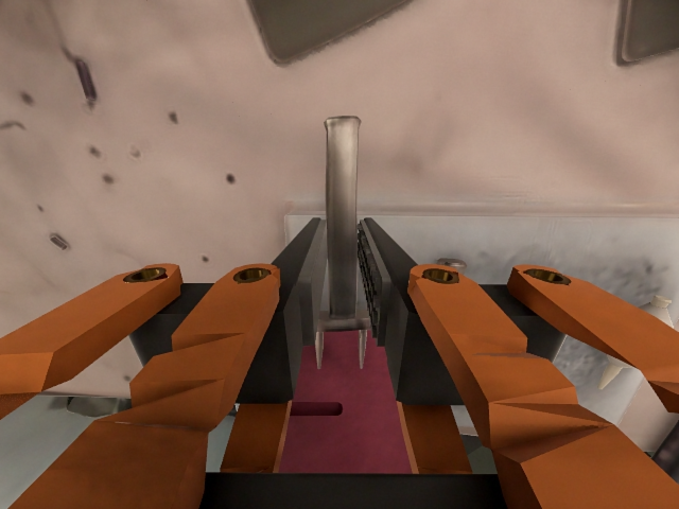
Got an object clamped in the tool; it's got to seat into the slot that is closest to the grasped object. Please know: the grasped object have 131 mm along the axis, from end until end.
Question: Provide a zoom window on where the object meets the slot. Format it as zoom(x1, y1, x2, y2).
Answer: zoom(100, 140, 440, 480)
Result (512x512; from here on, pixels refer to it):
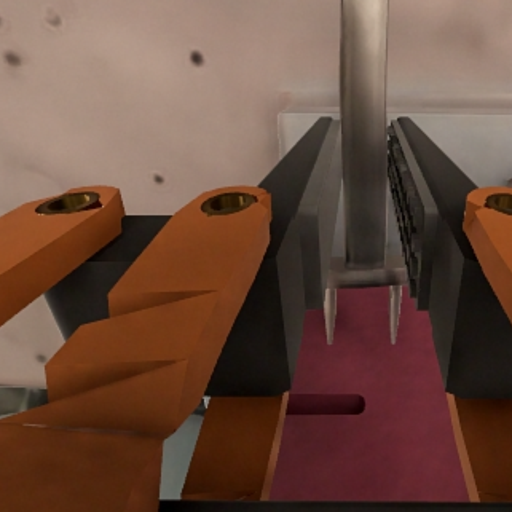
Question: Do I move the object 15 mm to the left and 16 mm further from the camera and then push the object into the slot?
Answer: No. That move goes the wrong way. Swing the object's back end 7° nearer to the camera, pivoting on its leading end. Move the object 15 mm to the left and 16 mm nearer to the camera. Then guide it straight in.
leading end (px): (361,343)
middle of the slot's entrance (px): (321,404)
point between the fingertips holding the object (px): (364,150)
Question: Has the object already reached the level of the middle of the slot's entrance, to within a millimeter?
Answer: no
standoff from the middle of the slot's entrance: 10 mm
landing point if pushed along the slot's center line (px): (361,362)
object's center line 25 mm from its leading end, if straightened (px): (361,288)
